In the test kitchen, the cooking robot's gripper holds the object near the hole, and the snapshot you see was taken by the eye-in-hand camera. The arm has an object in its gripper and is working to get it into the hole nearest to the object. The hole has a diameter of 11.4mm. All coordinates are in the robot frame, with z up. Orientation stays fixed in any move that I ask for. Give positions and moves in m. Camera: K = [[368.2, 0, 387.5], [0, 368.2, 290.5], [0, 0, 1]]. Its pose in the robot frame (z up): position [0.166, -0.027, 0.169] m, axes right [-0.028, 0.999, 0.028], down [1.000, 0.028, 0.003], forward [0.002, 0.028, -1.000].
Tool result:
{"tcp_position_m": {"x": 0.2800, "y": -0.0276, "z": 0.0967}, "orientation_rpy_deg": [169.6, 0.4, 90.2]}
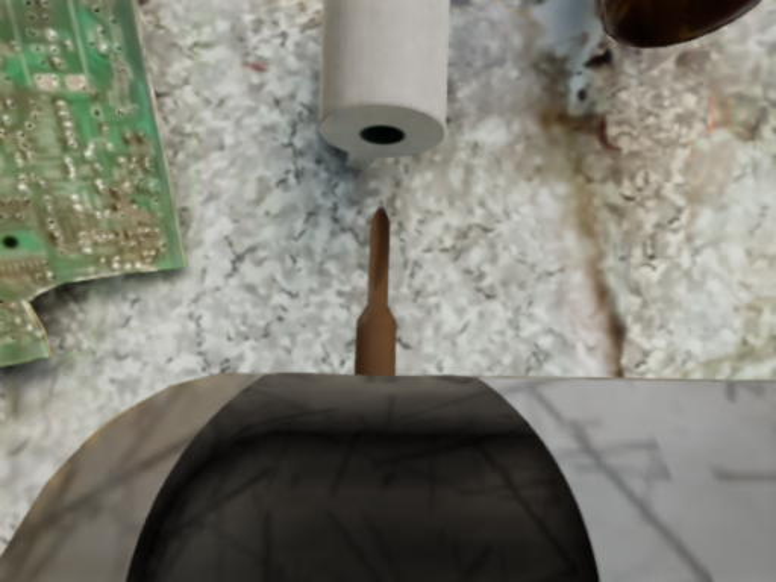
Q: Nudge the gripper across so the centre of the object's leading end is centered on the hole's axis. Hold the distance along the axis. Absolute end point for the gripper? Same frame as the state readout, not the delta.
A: {"x": 0.2800, "y": -0.0278, "z": 0.0907}

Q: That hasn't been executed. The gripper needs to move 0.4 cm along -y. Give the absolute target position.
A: {"x": 0.2800, "y": -0.0316, "z": 0.0967}
